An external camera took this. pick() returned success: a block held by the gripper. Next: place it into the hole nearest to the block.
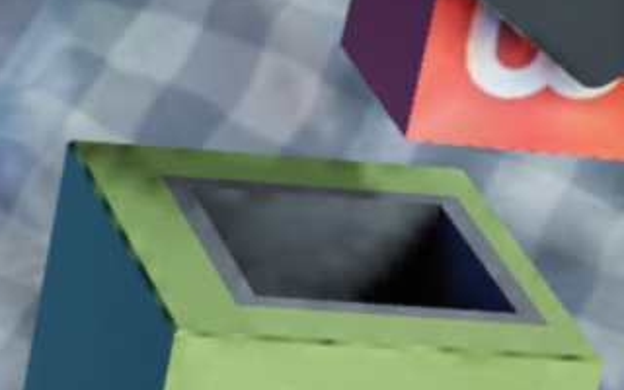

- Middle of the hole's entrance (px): (350, 248)
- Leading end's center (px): (491, 103)
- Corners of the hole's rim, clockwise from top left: (189, 186), (440, 204), (517, 313), (255, 296)
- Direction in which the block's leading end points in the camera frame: [-0.17, 0.91, 0.38]
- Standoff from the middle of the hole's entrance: 21.4 mm
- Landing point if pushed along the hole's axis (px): (455, 268)
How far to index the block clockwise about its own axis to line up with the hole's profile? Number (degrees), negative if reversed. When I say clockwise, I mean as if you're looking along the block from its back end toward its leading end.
-1
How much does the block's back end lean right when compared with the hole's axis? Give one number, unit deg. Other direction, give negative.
1
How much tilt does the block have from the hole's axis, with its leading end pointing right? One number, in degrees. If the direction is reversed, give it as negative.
-1
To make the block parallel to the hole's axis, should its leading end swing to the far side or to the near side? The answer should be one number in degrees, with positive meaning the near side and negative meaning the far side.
0
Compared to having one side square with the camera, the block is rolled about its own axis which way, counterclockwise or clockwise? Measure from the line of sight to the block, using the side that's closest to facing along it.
Counterclockwise
